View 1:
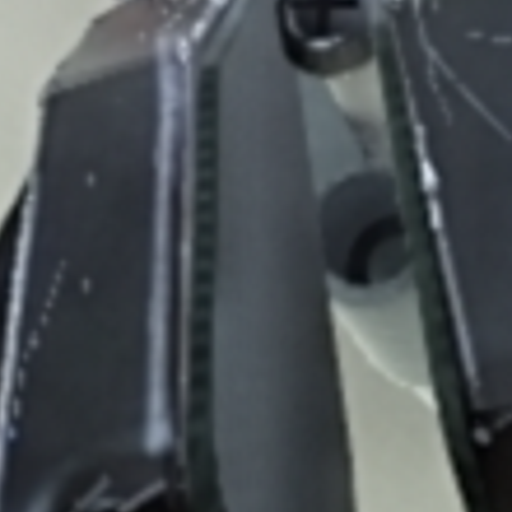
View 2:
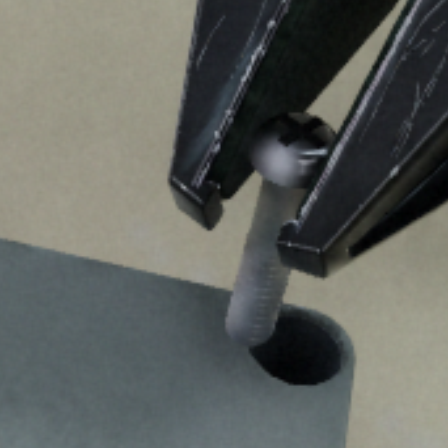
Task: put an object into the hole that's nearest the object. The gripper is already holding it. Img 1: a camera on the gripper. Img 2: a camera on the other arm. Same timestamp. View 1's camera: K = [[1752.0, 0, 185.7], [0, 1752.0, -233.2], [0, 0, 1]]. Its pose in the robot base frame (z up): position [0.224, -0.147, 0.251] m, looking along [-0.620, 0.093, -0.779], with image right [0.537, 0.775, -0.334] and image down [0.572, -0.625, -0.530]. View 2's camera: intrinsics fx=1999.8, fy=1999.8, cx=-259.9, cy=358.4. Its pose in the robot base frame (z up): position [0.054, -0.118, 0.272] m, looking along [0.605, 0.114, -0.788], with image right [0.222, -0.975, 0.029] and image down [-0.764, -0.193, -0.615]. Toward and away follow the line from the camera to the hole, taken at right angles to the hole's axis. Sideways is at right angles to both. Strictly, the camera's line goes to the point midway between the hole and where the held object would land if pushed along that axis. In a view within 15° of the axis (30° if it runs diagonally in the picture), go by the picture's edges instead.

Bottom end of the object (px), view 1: (397, 152)
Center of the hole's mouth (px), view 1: (366, 225)
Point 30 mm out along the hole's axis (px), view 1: (231, 52)
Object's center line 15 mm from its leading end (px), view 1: (354, 65)
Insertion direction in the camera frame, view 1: [0.33, 0.53, 0.78]
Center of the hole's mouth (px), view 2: (297, 346)
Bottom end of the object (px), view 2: (247, 332)
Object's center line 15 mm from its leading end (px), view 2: (280, 211)
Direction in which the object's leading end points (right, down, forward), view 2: [0.02, 0.65, 0.76]
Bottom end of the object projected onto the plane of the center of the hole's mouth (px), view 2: (241, 349)
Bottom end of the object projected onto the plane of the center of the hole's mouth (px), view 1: (405, 165)
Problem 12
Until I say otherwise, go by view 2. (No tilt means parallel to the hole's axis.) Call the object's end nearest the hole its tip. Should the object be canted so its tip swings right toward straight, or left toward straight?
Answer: Left
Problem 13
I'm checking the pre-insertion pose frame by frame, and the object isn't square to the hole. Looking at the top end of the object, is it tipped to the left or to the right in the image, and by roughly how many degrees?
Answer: To the left, about 3.4°
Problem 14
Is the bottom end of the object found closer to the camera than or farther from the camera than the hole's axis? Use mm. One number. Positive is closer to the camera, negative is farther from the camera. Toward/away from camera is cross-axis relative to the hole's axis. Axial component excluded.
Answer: 2.5
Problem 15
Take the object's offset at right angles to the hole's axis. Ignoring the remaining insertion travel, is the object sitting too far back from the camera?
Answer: No.
